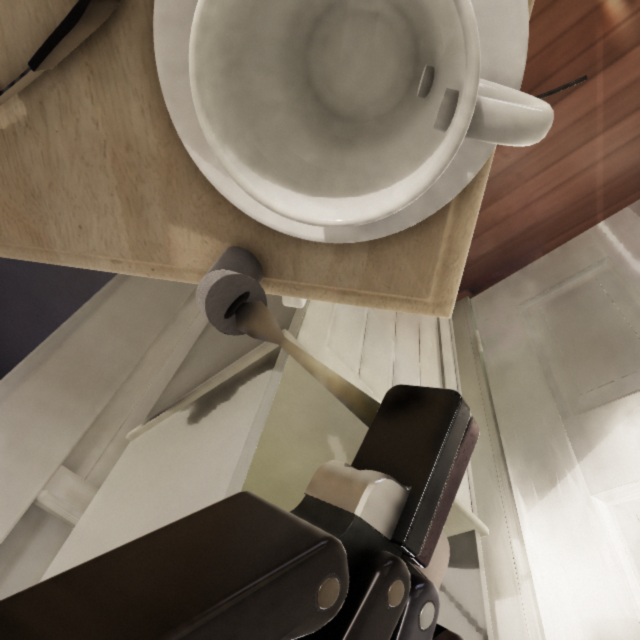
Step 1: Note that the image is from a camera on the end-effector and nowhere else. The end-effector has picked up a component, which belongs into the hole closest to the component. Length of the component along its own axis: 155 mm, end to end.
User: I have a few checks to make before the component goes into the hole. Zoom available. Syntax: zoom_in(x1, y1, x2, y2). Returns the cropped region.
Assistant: zoom_in(180, 270, 280, 370)
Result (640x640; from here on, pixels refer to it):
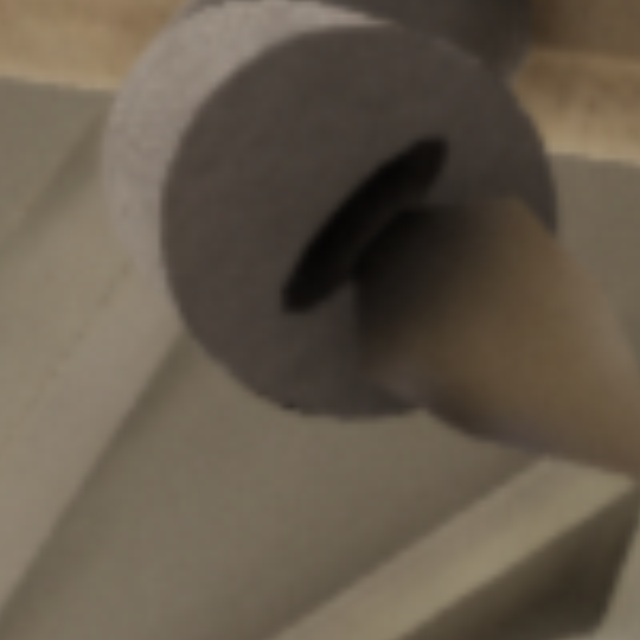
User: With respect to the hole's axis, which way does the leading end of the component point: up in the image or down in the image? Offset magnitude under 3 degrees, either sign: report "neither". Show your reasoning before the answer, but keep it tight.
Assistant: Leading end at [382, 239]
50 mm back along its center line: [586, 403]
If it were straight, that would be at [522, 332]
The difference has a component of 76.6 px down in the image
At about 14.41 px/mm, that's 76.6 / 14.41 = 5.3 mm
Its rear end leans asin(5.3 / 50) = 6° that way, so its leading end points up in the image
Final answer: up
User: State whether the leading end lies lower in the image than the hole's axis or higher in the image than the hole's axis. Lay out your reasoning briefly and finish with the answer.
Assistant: Leading end at [382, 239], hole at [364, 224]
Gap along the axis ≈ 1.4 mm
Pushed straight in, it lands at [379, 237]
Its miss has a component of 13.9 px down in the image
Scale that way ≈ 11.78 px/mm
Offset = 13.9 / 11.78 = 1.2 mm
Final answer: lower
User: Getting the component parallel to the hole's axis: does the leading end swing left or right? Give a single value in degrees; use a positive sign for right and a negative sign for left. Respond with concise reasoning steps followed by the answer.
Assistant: Leading end at [382, 239]
50 mm back along its center line: [586, 403]
If it were straight, that would be at [522, 332]
The difference has a component of 64.8 px right
At about 14.32 px/mm, that's 64.8 / 14.32 = 4.5 mm
Its rear end leans asin(4.5 / 50) = 5° that way, so its leading end points left
Final answer: 5
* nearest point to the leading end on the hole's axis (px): [368, 226]
